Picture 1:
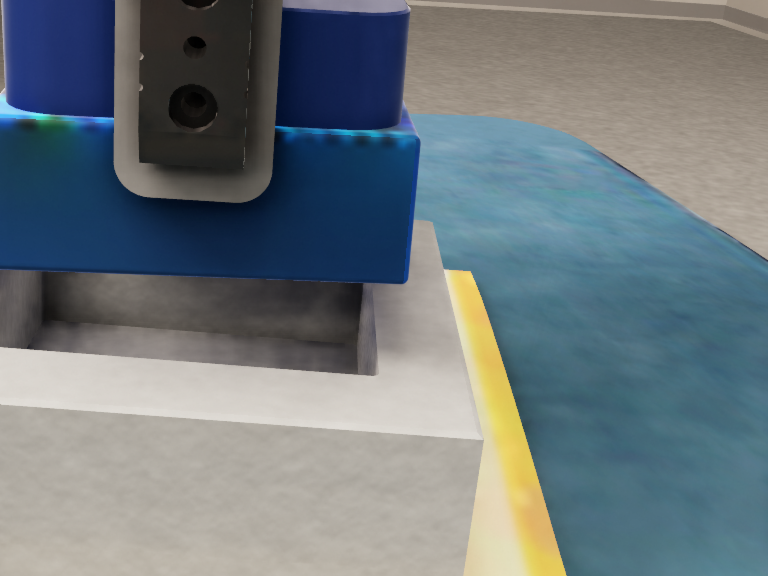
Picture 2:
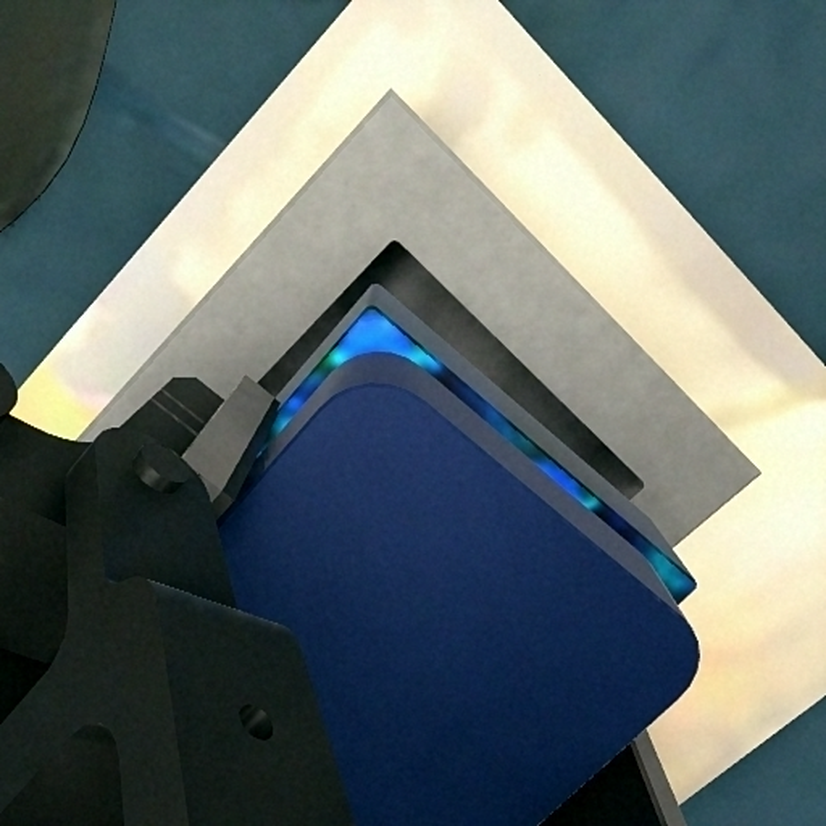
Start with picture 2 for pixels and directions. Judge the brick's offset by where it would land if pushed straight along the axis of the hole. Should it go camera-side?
Yes.
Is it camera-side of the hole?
No.
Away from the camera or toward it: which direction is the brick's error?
Away from the camera.
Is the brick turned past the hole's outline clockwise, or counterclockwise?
counterclockwise
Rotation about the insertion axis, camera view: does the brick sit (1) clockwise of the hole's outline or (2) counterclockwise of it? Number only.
2
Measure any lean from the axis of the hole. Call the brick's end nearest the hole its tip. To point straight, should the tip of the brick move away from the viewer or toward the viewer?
toward
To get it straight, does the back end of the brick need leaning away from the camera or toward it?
Away from the camera
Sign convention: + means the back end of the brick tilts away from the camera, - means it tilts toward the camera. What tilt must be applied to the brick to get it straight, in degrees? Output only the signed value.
+2
